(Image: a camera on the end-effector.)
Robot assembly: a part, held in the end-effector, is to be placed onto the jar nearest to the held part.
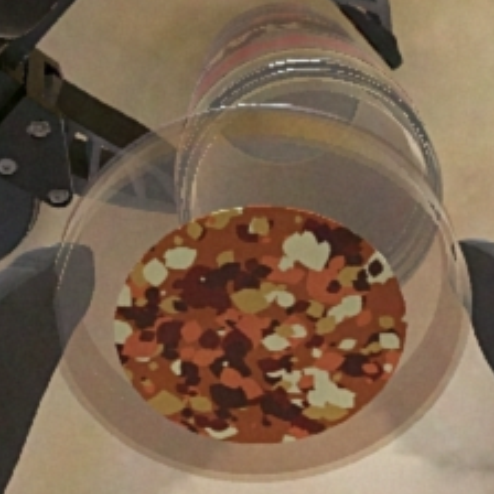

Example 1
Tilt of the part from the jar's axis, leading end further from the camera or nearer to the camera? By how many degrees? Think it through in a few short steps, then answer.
Leading end at (259, 285)
10 mm back along its center line: (261, 324)
If it were straight, that would be at (261, 318)
The difference has a component of 7.0 px further from the camera
At about 5.8 px/mm, that's 7.0 / 5.8 = 1.2 mm
Its back end leans asin(1.2 / 10) = 7° that way, so its leading end points nearer to the camera
Final answer: Nearer, 7°
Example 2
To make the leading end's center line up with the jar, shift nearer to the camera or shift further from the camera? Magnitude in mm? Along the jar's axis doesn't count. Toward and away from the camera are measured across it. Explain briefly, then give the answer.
Leading end at (259, 285), jar at (312, 210)
Gap along the axis ≈ 38.1 mm
Pushed straight on, it lands at (255, 199)
Its miss has a component of 19.0 px nearer to the camera
Scale that way ≈ 4.24 px/mm
Offset = 19.0 / 4.24 = 4.5 mm
Final answer: Further, 4.5 mm
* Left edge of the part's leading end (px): (64, 311)
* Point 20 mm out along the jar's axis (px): (322, 250)
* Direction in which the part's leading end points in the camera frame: [-0.03, -0.38, 0.92]
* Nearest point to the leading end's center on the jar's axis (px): (333, 299)
